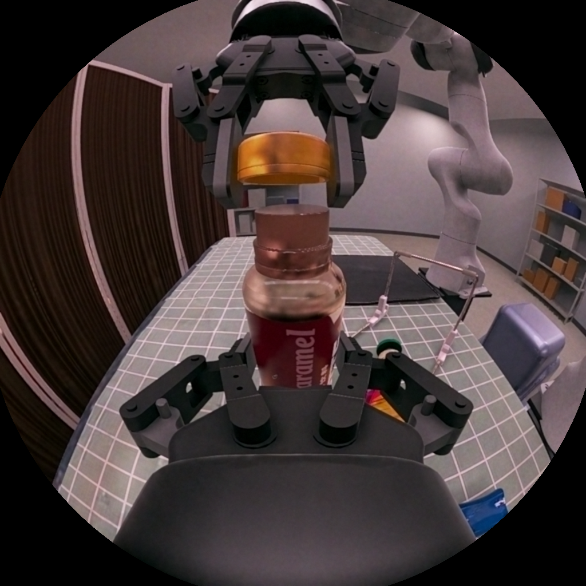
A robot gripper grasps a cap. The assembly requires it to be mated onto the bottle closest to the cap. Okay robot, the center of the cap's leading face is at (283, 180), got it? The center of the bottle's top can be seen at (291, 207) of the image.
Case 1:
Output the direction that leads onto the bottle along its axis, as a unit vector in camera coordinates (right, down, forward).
[0.01, 0.86, 0.51]
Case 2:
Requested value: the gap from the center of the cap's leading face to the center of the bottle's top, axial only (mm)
13.2 mm
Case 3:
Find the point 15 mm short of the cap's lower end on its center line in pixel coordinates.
(283, 148)
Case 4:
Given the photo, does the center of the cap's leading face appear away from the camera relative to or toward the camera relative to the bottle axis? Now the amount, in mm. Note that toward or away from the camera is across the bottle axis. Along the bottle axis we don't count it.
Hard to tell from this view: somewhere between 10.0 mm toward and 5.0 mm away. I'd look again from closer, or from another side.
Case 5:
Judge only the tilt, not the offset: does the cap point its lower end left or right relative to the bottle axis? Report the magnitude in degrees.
Left, 1°
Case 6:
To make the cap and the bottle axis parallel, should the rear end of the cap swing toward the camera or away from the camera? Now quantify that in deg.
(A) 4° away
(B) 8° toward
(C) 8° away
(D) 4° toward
B
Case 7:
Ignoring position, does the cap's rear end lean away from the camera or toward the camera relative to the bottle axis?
Away
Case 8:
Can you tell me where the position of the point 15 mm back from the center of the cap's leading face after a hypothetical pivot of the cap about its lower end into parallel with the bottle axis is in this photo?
(283, 147)
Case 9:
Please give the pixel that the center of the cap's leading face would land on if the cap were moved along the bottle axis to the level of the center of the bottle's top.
(284, 208)
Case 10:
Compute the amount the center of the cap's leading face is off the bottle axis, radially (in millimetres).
4.3 mm
